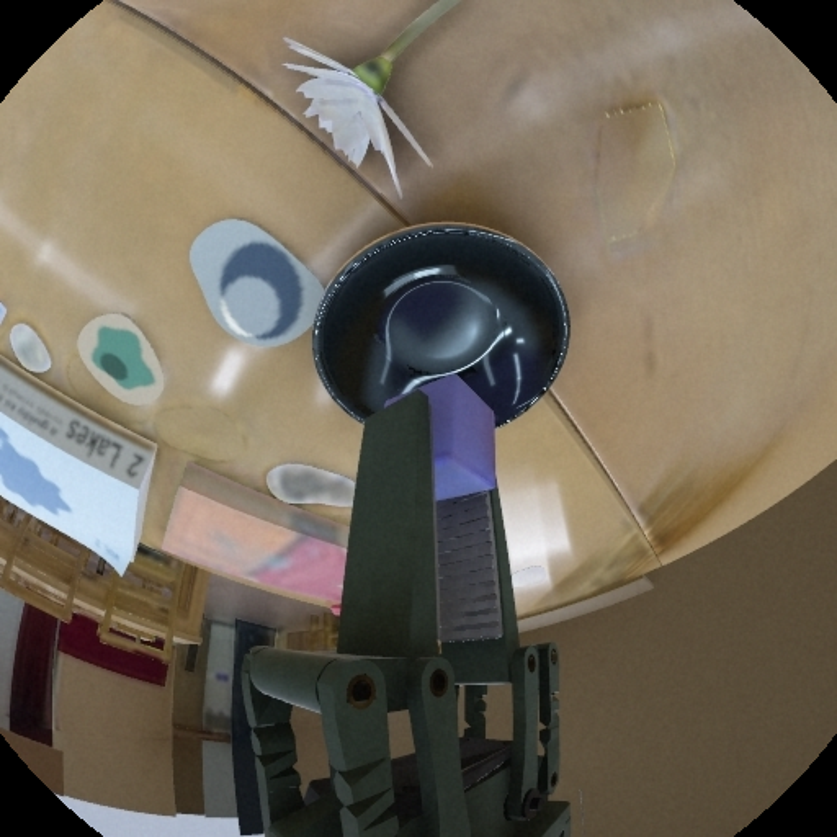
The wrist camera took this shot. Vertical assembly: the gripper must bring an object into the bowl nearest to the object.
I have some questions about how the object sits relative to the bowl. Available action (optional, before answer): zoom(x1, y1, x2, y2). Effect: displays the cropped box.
zoom(210, 180, 600, 570)
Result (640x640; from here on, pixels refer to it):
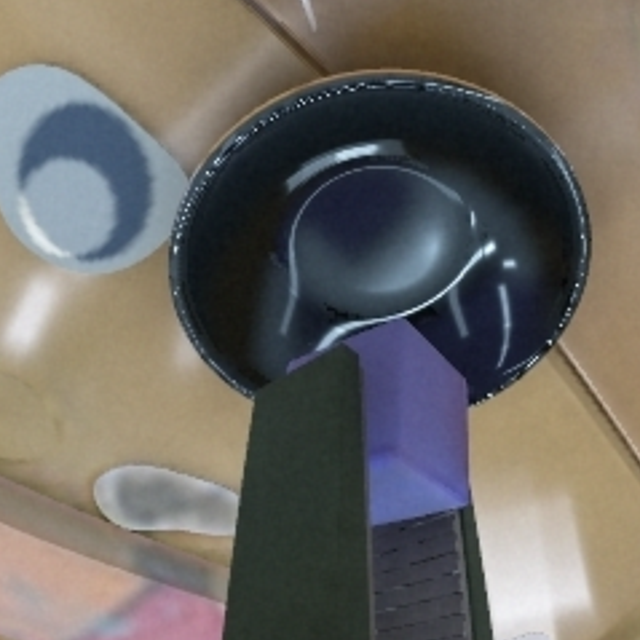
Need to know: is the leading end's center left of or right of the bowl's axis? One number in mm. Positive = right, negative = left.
-4.3
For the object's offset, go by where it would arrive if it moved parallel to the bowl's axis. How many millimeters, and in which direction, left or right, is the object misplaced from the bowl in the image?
4.3 mm, left
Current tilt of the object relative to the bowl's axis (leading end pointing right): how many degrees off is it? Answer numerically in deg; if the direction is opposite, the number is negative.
10
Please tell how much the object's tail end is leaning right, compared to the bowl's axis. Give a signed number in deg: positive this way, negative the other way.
-10
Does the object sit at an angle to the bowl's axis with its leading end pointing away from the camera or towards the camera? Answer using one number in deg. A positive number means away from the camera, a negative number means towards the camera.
-10
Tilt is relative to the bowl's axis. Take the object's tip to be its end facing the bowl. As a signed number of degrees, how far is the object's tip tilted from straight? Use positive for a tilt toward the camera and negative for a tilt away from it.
+10°
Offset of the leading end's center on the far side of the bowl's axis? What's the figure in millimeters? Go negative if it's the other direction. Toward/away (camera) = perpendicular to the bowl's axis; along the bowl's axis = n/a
8.7
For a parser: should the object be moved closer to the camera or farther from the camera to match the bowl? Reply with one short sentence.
It should be moved closer to the camera.
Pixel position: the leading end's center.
(380, 371)
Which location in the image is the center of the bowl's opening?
(387, 291)
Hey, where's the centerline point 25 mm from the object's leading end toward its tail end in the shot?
(373, 476)
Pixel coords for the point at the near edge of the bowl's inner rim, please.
(354, 93)
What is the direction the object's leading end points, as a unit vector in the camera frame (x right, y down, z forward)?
[0.08, -0.85, 0.53]
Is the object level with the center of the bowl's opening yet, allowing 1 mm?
no
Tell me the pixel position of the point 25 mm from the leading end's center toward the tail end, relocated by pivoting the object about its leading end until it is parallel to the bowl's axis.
(393, 464)
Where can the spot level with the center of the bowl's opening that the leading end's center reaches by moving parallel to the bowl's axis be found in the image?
(373, 322)
